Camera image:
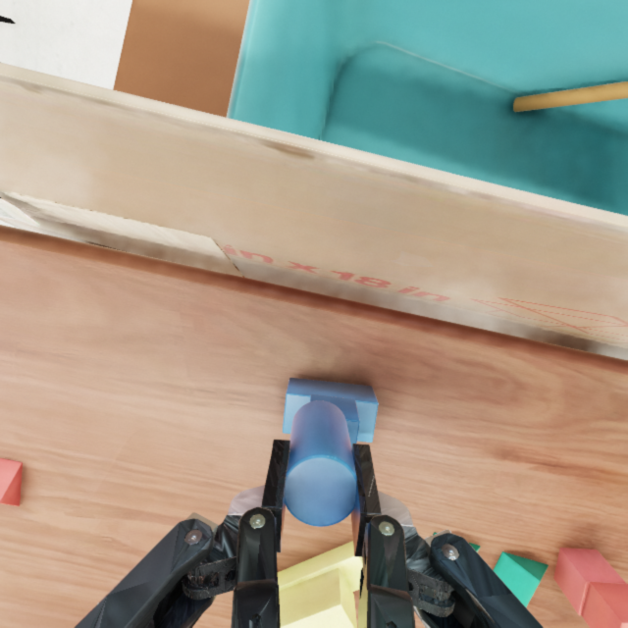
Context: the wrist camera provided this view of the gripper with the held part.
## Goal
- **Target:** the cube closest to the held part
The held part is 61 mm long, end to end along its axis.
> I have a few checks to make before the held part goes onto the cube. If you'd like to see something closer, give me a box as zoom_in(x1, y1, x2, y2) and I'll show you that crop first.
zoom_in(200, 360, 420, 580)
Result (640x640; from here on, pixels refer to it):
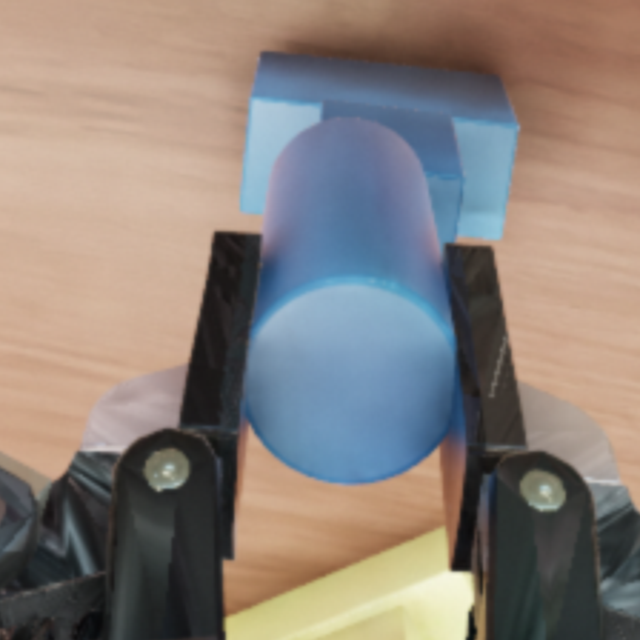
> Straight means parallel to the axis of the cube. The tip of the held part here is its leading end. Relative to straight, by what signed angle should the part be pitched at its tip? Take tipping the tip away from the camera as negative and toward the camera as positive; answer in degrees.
+5.1°
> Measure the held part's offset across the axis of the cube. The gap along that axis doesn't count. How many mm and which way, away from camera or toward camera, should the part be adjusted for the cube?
13 mm away from the camera.
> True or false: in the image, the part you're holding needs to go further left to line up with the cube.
False
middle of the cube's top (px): [382, 239]
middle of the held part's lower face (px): [347, 192]
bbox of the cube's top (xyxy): [299, 159, 467, 316]
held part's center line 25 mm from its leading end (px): [348, 255]
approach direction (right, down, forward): [0.01, -0.20, 0.98]
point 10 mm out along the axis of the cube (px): [384, 268]
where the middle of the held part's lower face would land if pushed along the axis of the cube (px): [347, 178]
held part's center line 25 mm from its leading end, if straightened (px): [347, 268]
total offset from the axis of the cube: 15 mm
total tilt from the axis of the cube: 5.2°
